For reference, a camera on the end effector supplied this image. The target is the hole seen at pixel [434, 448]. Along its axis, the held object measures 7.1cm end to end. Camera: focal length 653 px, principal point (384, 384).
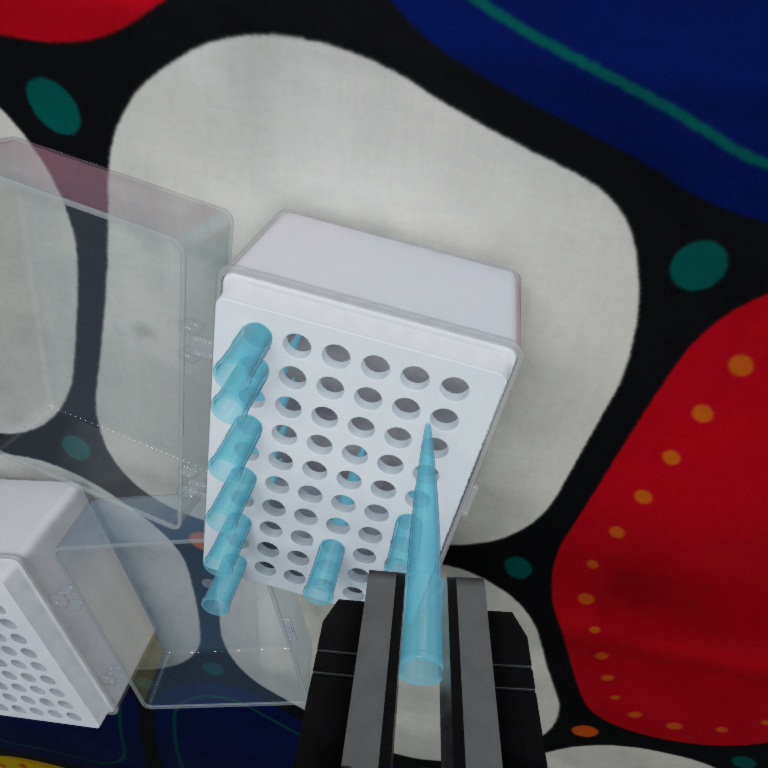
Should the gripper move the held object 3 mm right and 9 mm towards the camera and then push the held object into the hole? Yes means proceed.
No. That move goes the wrong way. Tilt the held object's back end 6.2 degrees left, pivoting on its leading end. Move the held object 3 mm right and 9 mm away from the camera. Then slide it straight in.

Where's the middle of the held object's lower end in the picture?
(428, 424)

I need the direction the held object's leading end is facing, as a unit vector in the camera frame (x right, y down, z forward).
[0.07, -0.57, 0.82]

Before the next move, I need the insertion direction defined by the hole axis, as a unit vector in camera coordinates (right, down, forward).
[0.18, -0.57, 0.80]

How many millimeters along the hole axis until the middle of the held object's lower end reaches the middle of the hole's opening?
2 mm

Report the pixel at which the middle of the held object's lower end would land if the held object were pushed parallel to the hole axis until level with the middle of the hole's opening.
(428, 421)
